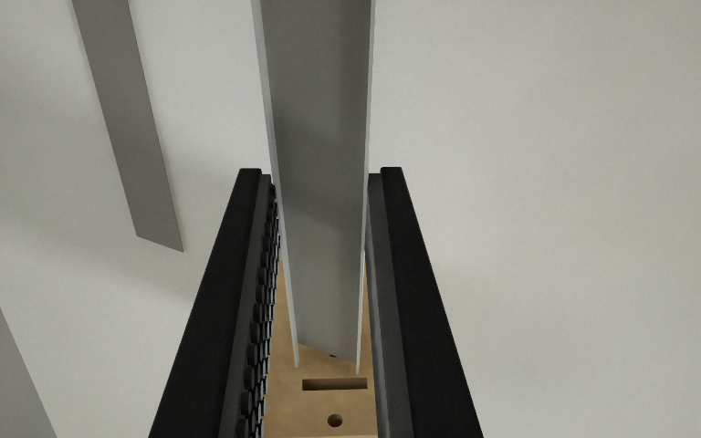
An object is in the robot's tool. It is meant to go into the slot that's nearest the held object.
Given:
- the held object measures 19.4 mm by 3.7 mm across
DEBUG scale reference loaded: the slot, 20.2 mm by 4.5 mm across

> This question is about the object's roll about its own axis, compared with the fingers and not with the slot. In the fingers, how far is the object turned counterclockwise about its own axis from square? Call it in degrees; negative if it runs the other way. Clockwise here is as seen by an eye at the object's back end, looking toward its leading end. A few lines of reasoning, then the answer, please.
Across its leading end, its midline runs from (296, 362) to (358, 368)
Square in the fingers, that would run from (296, 366) to (359, 365)
So it's rolled about 8° clockwise
Answer: -8
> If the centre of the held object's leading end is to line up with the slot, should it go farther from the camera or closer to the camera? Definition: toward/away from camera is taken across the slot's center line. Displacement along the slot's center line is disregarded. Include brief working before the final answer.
Leading end at (327, 365), slot at (334, 384)
Gap along the axis ≈ 4.8 mm
Pushed straight in, it lands at (328, 376)
Its miss has a component of 8.0 px farther from the camera
Scale that way ≈ 2.53 px/mm
Offset = 8.0 / 2.53 = 3.2 mm
Answer: closer
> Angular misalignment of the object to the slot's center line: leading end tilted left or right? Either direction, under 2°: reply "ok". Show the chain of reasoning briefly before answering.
Leading end at (327, 365)
50 mm back along its center line: (323, 262)
If it were straight, that would be at (321, 230)
The difference has a component of 1.3 px right
At about 4.0 px/mm, that's 1.3 / 4.0 = 0.3 mm
Its back end leans asin(0.3 / 50) = 0° that way
Answer: ok
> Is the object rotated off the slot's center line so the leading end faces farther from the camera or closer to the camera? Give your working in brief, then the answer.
If it were straight, the object would be seen about 43° from end-on
It's seen about 29° from end-on
Its back end leans 43 - 29 = 14° closer to the camera, so its leading end points farther from the camera
Answer: farther
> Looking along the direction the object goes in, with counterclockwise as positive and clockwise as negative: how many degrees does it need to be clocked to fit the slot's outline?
8°
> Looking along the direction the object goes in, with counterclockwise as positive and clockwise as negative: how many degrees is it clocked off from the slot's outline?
-8°
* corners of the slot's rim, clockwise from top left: (302, 379), (367, 377), (368, 388), (301, 390)
